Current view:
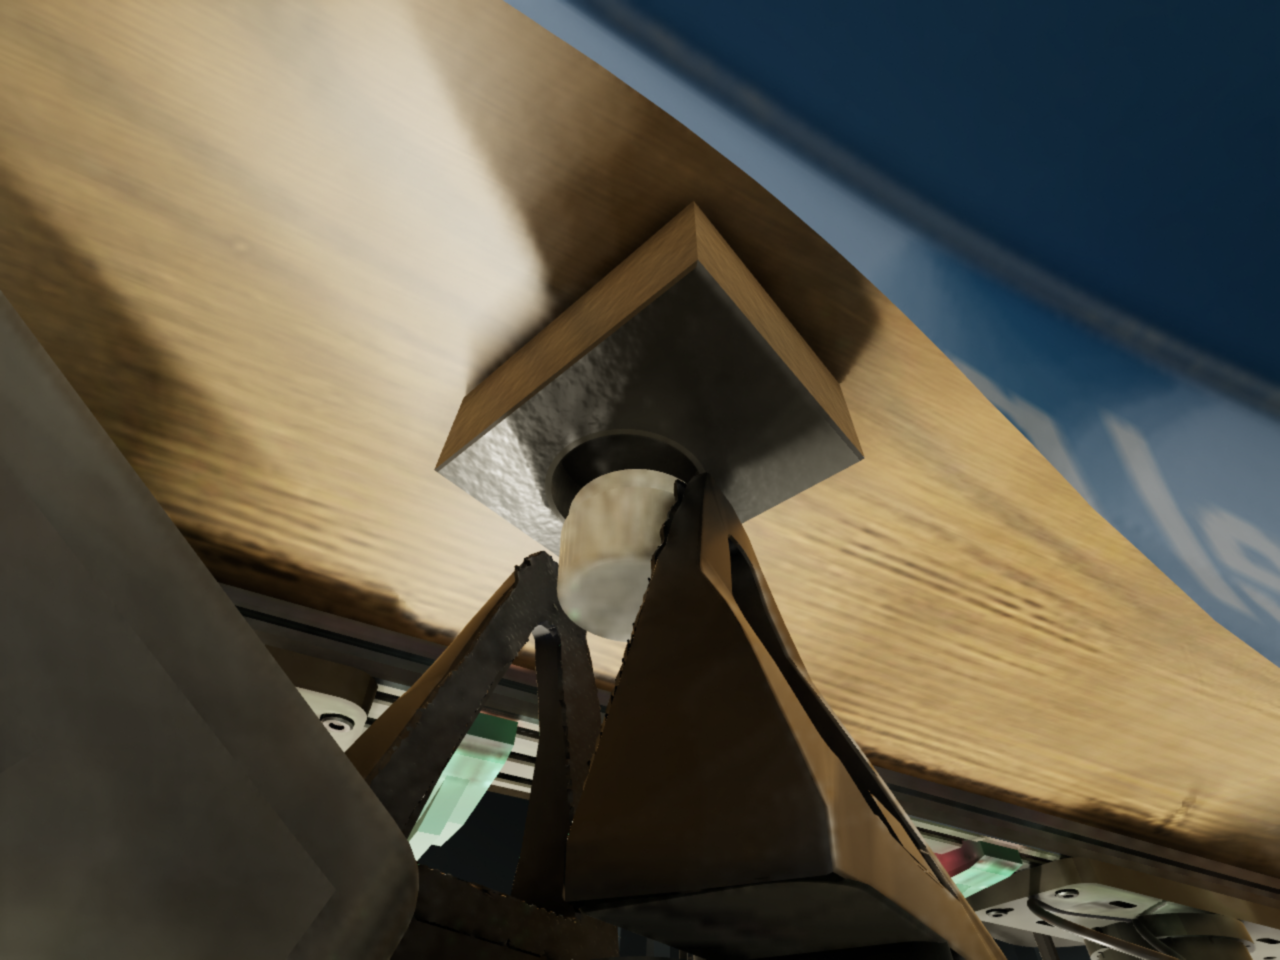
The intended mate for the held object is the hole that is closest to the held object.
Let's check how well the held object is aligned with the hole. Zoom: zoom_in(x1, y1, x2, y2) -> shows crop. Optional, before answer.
zoom_in(520, 390, 790, 660)
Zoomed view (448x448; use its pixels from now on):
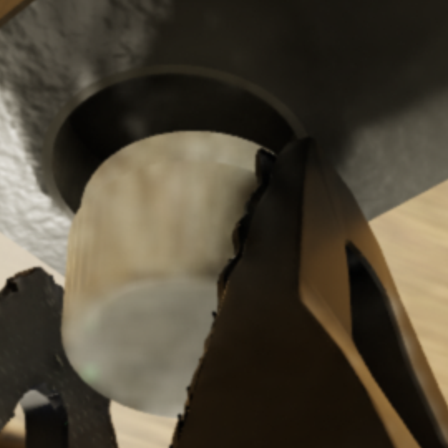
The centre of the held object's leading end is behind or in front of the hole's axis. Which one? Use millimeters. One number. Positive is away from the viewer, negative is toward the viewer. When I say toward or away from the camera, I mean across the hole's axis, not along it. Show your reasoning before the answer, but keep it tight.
Leading end at [196, 214], hole at [177, 172]
Gap along the axis ≈ 2.3 mm
Pushed straight in, it lands at [196, 201]
Its miss has a component of 27.7 px away from the viewer
Scale that way ≈ 5.62 px/mm
Offset = 27.7 / 5.62 = 4.9 mm
=> 4.9
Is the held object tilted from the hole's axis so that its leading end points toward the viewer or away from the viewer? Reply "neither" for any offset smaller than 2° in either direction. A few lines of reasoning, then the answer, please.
Leading end at [196, 214]
20 mm back along its center line: [191, 343]
If it were straight, that would be at [189, 343]
The difference has a component of 0.1 px away from the viewer
At about 5.41 px/mm, that's 0.1 / 5.41 = 0.0 mm
Its rear end leans asin(0.0 / 20) = 0° that way
=> neither
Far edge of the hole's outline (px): [173, 256]
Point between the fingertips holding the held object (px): [182, 240]
